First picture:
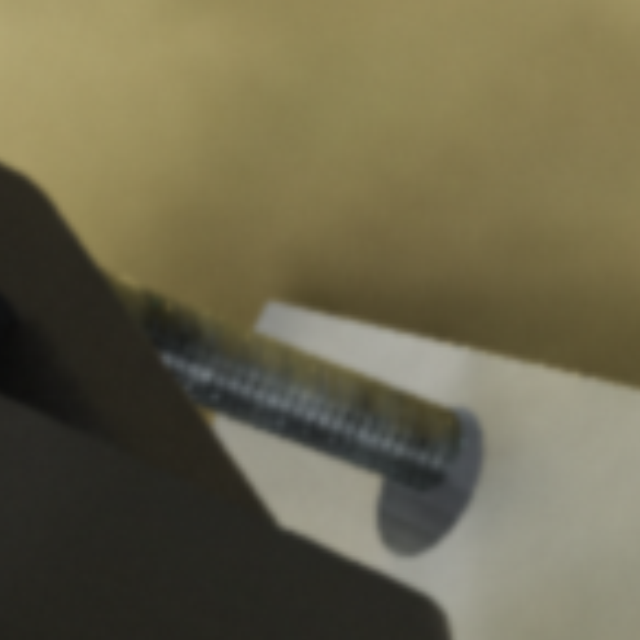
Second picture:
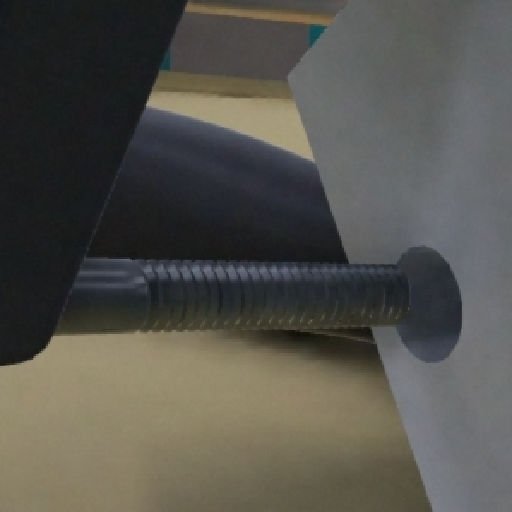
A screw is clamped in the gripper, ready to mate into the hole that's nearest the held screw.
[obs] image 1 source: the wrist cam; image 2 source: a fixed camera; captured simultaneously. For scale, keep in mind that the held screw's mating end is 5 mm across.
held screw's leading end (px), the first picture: (438, 451)
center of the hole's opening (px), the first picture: (429, 481)
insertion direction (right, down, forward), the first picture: [0.81, 0.40, 0.43]
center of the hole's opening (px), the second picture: (425, 305)
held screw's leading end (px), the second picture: (395, 295)
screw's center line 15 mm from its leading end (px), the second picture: (232, 296)
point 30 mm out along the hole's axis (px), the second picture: (59, 361)
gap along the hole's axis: 0.13 cm
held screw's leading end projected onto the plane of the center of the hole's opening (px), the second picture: (407, 293)
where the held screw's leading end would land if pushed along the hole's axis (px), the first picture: (455, 459)
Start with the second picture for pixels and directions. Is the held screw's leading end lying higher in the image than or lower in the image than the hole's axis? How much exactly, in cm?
0.11 cm higher
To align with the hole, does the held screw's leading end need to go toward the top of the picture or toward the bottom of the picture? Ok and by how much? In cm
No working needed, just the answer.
0.11 cm down
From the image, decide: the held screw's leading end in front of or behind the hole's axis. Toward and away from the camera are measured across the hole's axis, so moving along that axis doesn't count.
behind
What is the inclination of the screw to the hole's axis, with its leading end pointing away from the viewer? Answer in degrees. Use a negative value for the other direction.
3
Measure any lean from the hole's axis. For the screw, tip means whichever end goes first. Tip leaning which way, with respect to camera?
Away from the camera.
